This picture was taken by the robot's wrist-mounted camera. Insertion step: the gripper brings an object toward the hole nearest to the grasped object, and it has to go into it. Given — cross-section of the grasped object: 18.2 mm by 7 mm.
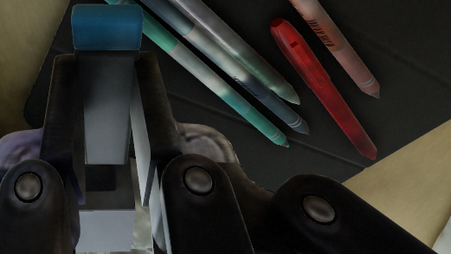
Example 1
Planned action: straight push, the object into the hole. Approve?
Not yet. Tilt the object's tail end 7° further from the camera, pivoting on its leading end. Move the object 6.6 mm to the left. Then push it straight in.
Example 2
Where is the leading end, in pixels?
[105, 158]
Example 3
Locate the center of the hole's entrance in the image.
[90, 178]
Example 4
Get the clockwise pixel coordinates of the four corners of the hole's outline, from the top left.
[65, 167], [116, 166], [117, 191], [62, 191]
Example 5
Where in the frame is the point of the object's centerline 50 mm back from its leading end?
[106, 72]
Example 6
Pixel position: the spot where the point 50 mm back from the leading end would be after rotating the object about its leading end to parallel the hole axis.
[105, 60]
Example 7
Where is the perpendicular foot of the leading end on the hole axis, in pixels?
[89, 162]
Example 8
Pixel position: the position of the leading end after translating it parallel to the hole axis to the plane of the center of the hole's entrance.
[105, 174]
